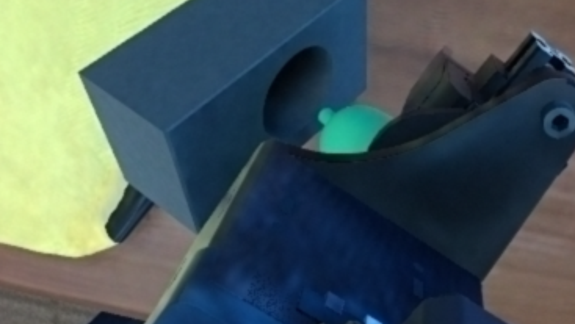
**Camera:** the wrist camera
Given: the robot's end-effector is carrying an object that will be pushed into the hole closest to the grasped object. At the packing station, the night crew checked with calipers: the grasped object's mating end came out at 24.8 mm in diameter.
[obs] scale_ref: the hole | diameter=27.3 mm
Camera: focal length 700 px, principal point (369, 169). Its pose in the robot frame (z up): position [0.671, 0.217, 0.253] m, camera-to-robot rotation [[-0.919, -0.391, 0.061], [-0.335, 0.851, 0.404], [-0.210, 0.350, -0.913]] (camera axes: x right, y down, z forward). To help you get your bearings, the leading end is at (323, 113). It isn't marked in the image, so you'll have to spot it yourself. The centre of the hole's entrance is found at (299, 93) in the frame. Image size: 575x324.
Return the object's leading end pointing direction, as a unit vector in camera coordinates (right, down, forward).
[-0.64, -0.57, 0.51]
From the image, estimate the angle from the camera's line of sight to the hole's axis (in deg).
59°
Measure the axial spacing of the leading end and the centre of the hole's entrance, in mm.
3 mm
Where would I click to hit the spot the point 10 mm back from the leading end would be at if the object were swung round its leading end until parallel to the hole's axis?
(351, 130)
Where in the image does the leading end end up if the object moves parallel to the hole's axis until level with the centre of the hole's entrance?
(314, 108)
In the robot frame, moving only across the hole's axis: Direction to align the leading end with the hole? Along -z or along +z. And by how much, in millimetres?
+z, 9 mm
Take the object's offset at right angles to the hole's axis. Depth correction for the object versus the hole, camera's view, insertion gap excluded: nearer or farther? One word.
nearer
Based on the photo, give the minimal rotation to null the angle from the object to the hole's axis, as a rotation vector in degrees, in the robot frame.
[1, -12, 4]
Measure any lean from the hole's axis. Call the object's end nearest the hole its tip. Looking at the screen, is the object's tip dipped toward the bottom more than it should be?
No
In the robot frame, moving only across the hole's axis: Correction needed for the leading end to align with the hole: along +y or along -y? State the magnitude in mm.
-y, 6 mm
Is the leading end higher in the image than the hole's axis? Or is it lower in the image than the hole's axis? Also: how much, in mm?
lower, 1 mm
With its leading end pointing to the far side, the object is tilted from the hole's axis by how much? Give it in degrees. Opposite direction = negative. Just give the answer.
9
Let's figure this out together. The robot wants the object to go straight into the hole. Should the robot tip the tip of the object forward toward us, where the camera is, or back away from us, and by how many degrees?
Forward toward us, 9 degrees.
